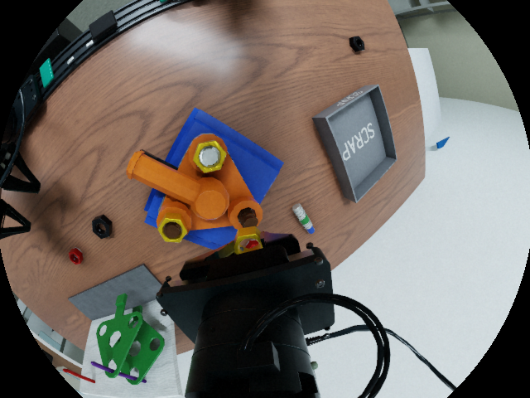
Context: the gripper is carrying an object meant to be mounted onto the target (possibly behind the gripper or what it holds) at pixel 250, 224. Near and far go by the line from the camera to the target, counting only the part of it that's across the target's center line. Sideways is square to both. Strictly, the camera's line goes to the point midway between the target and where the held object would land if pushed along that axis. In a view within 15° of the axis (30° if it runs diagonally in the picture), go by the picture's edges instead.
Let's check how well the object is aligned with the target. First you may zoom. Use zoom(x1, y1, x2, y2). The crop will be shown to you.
zoom(190, 190, 290, 290)
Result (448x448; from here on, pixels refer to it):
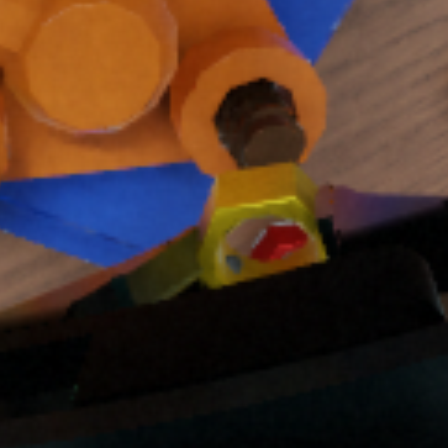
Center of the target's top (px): (274, 153)
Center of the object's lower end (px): (267, 221)
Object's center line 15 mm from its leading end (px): (268, 258)
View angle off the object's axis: 32°
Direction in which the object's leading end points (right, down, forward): [-0.09, -0.34, 0.94]
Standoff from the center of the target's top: 26 mm
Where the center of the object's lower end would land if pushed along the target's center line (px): (237, 167)
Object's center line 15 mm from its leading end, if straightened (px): (287, 257)
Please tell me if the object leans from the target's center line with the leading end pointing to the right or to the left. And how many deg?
Right, 14°
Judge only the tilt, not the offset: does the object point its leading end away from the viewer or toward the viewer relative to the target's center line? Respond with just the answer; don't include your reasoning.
Away
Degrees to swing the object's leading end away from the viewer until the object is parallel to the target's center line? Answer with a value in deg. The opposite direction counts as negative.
-8
